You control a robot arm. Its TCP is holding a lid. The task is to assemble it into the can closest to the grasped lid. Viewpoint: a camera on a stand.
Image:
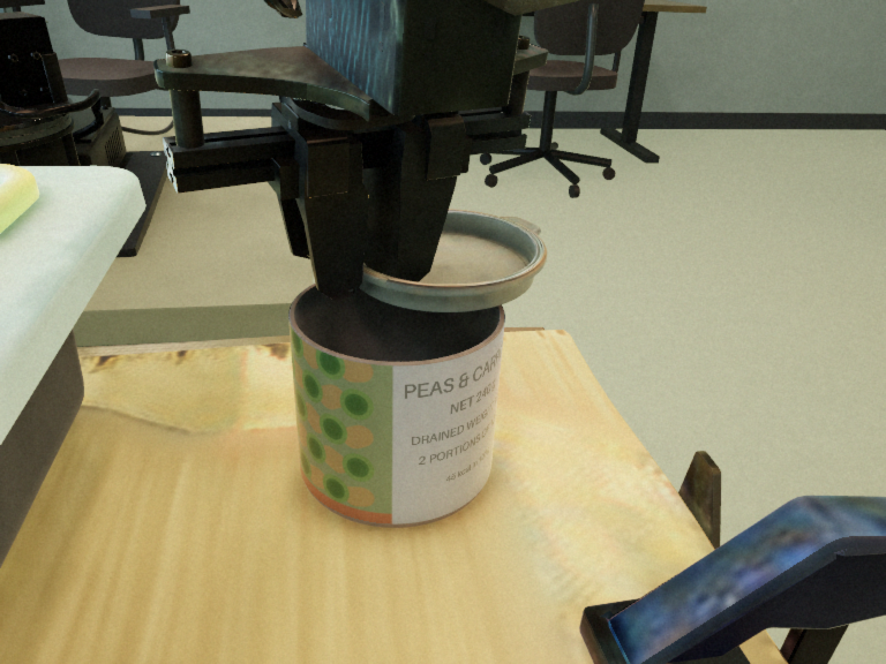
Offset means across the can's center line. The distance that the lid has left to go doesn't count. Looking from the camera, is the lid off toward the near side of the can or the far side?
Far side

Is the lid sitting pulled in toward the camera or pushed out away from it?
Pushed out away from the camera, 23.0 mm.

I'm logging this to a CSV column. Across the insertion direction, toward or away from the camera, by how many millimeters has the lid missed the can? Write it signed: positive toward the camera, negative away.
-23.0

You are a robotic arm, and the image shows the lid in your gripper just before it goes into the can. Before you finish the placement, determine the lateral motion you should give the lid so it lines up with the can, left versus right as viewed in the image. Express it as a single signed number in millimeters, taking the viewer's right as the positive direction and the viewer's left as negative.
-13.4 mm

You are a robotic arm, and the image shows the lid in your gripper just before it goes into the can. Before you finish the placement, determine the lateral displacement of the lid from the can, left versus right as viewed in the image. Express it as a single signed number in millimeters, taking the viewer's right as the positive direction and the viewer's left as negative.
+13.4 mm
